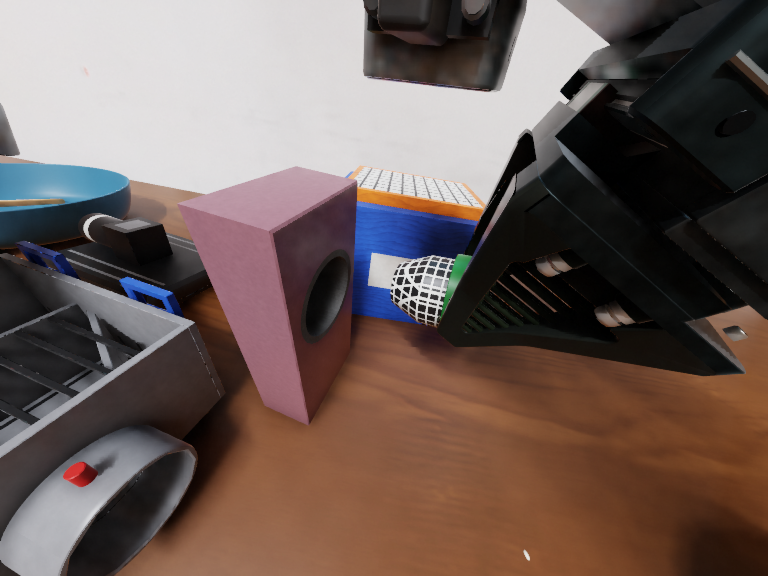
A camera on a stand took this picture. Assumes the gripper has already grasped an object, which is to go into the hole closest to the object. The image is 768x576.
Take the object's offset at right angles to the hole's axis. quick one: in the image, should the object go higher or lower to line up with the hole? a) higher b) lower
b
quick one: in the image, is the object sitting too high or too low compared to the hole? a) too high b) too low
a
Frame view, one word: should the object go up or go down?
down
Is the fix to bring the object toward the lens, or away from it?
Toward the lens, 19 mm.
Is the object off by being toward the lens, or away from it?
Away from the lens, 19 mm.
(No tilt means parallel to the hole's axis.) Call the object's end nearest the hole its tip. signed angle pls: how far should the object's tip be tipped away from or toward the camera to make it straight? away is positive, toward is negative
-9°
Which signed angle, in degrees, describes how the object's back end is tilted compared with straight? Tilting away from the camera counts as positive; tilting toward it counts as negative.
-9°
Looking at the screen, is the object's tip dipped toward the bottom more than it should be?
Yes
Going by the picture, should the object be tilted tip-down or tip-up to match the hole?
tip-up
